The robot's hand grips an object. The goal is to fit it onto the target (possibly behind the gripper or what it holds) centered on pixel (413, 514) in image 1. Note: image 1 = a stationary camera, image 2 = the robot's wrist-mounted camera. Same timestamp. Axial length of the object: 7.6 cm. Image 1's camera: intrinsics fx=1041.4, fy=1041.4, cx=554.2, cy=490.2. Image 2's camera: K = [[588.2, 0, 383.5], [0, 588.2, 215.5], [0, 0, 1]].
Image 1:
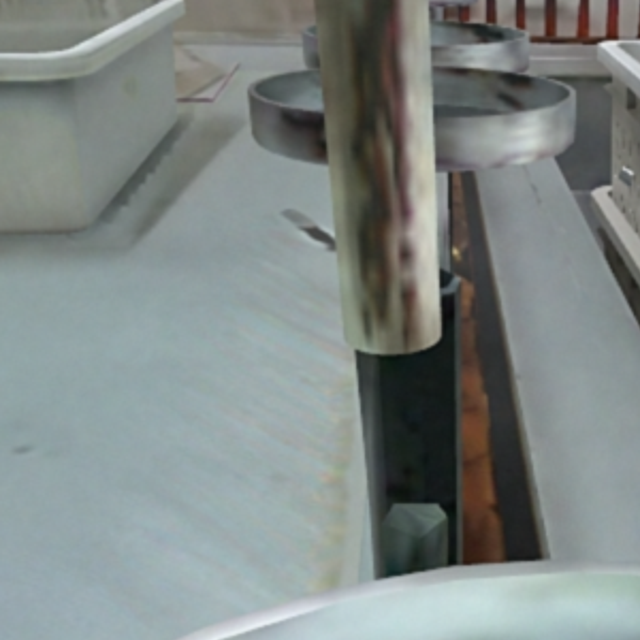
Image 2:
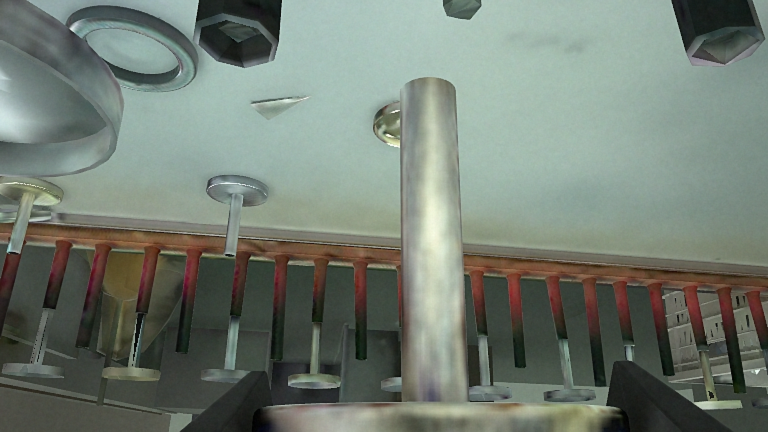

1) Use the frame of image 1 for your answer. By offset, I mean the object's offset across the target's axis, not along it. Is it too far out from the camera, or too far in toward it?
Too far out from the camera, 7.8 mm.
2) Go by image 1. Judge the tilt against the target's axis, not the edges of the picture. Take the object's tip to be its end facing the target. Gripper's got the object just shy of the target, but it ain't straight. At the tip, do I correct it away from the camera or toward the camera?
Toward
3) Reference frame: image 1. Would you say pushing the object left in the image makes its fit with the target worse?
Yes
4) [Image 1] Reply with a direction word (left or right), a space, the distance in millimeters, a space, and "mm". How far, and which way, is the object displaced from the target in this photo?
left 1.6 mm
